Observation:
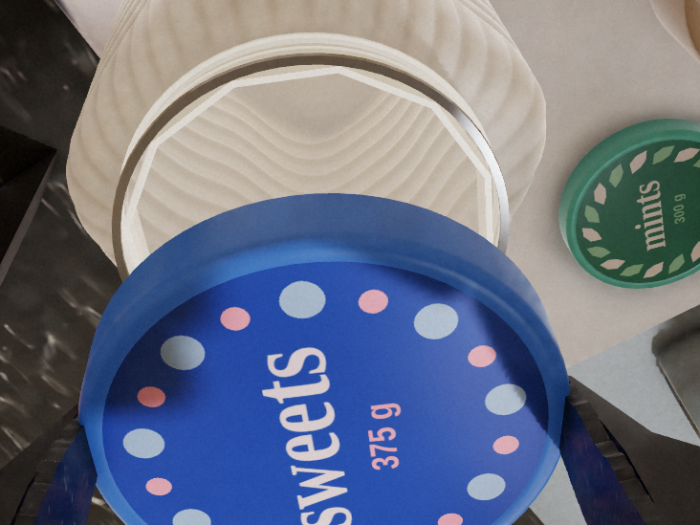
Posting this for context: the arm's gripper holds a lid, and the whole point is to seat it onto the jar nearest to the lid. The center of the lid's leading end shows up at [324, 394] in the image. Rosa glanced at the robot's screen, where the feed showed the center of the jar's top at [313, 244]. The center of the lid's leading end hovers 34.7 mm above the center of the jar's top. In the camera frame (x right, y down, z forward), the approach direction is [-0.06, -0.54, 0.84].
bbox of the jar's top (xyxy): [110, 56, 510, 392]
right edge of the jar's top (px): [511, 230]
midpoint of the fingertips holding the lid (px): [325, 380]
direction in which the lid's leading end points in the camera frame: [-0.05, -0.55, 0.83]
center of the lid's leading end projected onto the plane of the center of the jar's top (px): [317, 288]
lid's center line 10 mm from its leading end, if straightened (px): [327, 432]
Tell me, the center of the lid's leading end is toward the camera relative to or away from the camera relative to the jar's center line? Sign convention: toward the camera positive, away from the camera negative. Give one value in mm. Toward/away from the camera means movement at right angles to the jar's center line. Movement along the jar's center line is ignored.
-11.6
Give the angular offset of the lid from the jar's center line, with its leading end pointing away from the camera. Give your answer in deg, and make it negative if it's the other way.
-1
